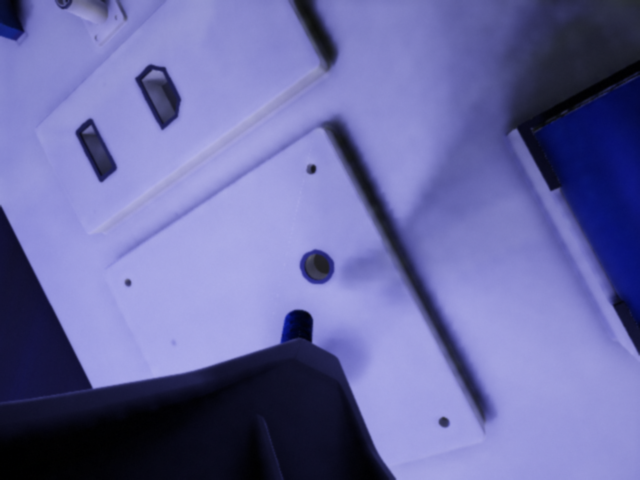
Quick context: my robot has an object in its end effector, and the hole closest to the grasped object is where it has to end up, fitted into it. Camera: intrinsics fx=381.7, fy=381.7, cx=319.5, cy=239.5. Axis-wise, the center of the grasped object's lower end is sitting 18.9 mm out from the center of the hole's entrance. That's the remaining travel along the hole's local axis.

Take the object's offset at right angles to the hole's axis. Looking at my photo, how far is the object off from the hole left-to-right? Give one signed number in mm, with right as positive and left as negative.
+1.2 mm
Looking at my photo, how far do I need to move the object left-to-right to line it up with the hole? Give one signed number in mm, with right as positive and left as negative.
-1.2 mm
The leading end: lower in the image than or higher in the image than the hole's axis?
lower
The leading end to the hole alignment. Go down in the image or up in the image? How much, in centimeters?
up, 1.16 cm
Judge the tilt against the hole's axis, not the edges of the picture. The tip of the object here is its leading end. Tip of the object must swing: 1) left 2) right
2
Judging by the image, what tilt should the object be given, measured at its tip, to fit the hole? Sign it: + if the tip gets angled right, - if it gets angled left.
17°
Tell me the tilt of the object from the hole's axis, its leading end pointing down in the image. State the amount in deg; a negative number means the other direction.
-14
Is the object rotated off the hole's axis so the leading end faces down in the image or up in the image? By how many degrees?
up, 14 degrees
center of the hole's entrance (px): (316, 267)
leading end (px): (298, 320)
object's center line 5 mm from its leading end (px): (297, 331)
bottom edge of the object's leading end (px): (299, 332)
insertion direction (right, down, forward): [0.32, -0.15, 0.93]
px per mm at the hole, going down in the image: 3.0
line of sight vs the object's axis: 35 degrees
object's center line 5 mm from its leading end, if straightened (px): (292, 327)
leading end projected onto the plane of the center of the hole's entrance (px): (320, 301)
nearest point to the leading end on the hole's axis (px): (294, 281)
